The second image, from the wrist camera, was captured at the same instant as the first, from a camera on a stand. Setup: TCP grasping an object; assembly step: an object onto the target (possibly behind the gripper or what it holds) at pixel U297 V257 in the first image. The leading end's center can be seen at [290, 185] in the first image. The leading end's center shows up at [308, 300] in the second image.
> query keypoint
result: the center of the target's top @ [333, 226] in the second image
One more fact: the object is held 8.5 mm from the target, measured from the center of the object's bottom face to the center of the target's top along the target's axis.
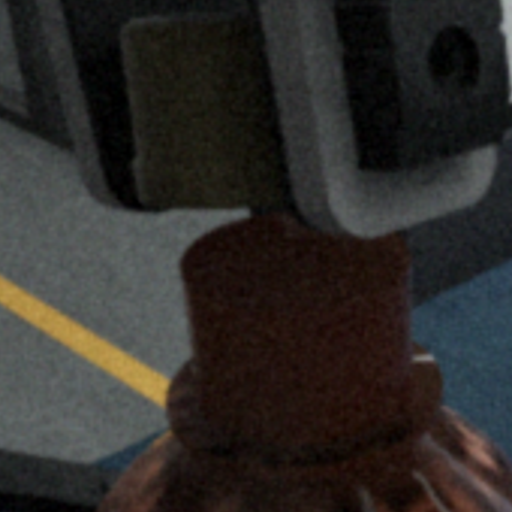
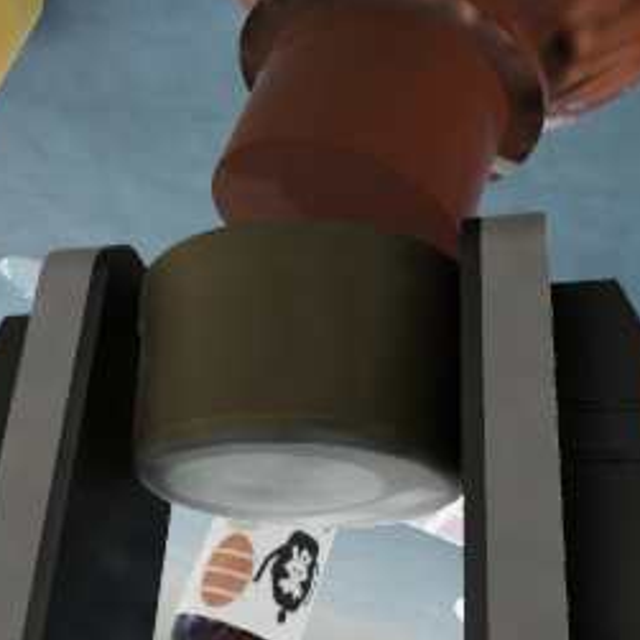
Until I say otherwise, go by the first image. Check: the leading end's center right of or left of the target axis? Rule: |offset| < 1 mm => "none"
none
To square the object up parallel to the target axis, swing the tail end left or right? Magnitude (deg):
3 degrees right
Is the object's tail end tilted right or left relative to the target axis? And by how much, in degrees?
3 degrees left
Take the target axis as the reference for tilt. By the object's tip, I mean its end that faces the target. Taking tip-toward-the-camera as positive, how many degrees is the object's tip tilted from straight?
17 degrees
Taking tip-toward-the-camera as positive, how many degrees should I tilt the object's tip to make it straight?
-17 degrees
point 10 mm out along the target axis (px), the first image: [290, 174]
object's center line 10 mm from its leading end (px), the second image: [304, 402]
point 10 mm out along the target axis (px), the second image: [299, 312]
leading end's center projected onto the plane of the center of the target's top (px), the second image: [337, 227]
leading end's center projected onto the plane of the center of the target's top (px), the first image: [296, 256]
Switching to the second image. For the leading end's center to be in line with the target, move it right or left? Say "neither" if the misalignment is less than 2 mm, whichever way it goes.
neither
